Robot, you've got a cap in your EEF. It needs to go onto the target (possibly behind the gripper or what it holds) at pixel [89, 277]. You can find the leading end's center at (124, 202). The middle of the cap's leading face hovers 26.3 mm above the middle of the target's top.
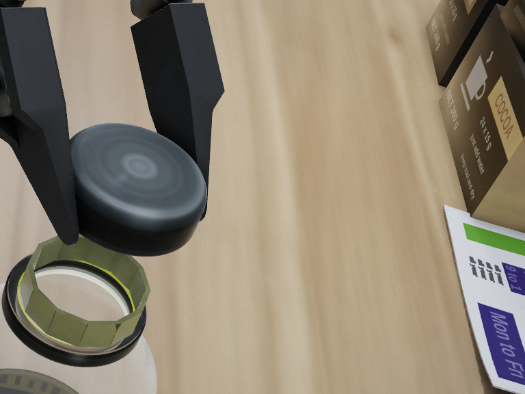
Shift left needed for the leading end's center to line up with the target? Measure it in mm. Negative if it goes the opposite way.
1
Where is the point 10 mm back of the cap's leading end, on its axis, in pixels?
(135, 175)
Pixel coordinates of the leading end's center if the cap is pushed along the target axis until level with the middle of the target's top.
(97, 269)
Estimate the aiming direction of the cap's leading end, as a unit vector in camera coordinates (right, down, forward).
[-0.38, 0.72, 0.59]
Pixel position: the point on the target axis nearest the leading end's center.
(116, 211)
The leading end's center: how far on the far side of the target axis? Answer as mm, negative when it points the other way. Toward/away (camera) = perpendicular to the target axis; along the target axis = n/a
4
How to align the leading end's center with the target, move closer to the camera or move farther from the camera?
closer
